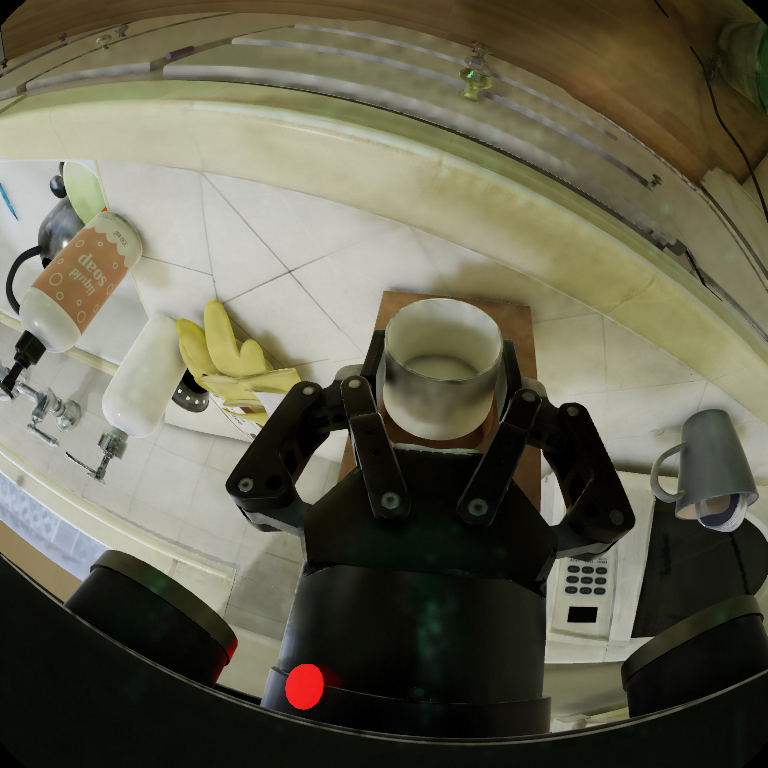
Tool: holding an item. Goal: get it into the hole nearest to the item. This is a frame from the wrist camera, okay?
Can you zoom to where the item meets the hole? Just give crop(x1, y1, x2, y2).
crop(350, 280, 550, 480)
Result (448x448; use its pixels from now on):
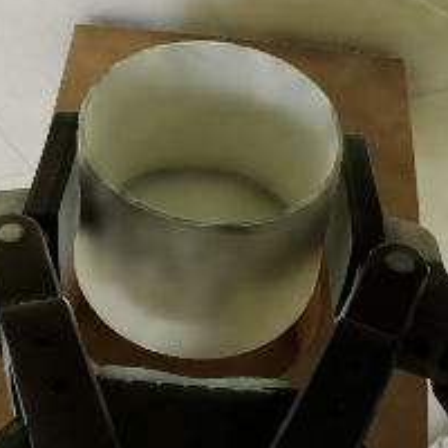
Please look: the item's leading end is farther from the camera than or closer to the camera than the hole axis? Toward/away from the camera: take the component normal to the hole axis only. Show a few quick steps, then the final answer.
Leading end at (195, 259), hole at (191, 287)
Gap along the axis ≈ 4.9 mm
Pushed straight in, it lands at (194, 268)
Its miss has a component of 19.0 px farther from the camera
Scale that way ≈ 3.37 px/mm
Offset = 19.0 / 3.37 = 5.6 mm
Answer: Farther
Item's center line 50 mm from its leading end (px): (207, 137)
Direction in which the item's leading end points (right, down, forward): [0.07, 0.52, 0.85]
